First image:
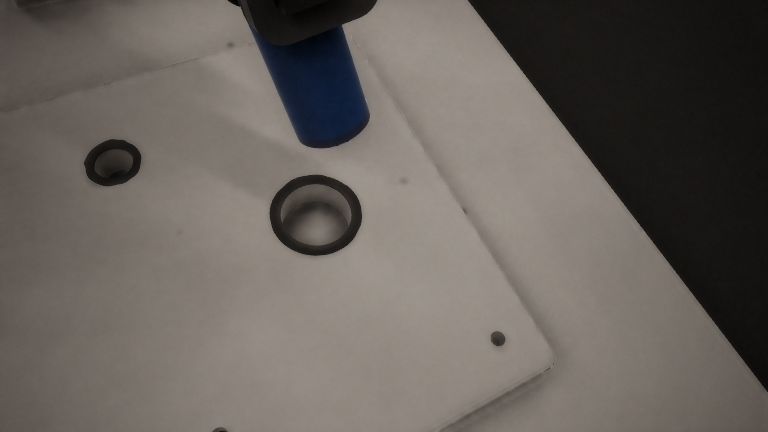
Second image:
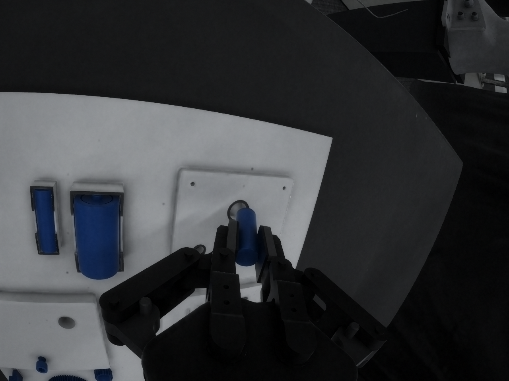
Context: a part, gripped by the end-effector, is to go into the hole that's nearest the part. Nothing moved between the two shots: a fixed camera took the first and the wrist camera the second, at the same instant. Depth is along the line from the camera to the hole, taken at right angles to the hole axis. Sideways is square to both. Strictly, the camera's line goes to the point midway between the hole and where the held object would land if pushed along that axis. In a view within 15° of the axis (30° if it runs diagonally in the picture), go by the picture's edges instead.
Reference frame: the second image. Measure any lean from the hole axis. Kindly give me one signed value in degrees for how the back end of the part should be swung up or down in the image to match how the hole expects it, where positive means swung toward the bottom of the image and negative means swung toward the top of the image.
-24°

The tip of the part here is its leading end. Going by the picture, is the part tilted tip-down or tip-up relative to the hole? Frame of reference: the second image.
tip-up

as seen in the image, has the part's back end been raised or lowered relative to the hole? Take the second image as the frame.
it's been lowered.

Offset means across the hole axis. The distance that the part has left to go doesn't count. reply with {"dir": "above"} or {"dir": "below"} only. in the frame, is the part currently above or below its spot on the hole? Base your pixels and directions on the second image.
{"dir": "above"}

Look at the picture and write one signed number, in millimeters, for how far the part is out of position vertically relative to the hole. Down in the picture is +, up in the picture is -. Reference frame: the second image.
-1.4 mm

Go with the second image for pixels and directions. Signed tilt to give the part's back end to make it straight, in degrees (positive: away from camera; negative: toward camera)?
+16°

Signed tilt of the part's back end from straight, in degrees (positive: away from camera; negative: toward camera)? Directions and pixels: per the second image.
-16°

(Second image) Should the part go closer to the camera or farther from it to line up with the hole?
Farther

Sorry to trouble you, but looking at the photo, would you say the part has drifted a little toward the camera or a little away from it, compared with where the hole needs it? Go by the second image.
toward

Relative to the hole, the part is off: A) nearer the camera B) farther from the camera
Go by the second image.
A
